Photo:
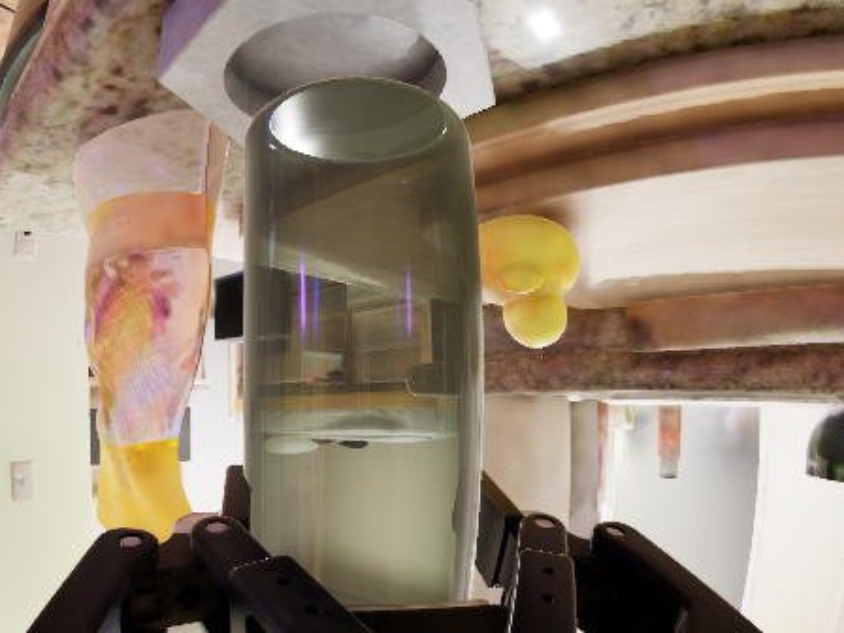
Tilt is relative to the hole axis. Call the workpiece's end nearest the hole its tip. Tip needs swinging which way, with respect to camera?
Away from the camera.

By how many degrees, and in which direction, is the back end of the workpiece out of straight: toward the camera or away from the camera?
2°, away from the camera

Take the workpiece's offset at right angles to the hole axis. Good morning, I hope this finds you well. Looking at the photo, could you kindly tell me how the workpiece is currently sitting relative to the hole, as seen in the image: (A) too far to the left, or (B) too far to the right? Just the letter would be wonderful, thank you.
B

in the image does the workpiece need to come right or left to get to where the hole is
left

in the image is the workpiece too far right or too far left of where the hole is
too far right
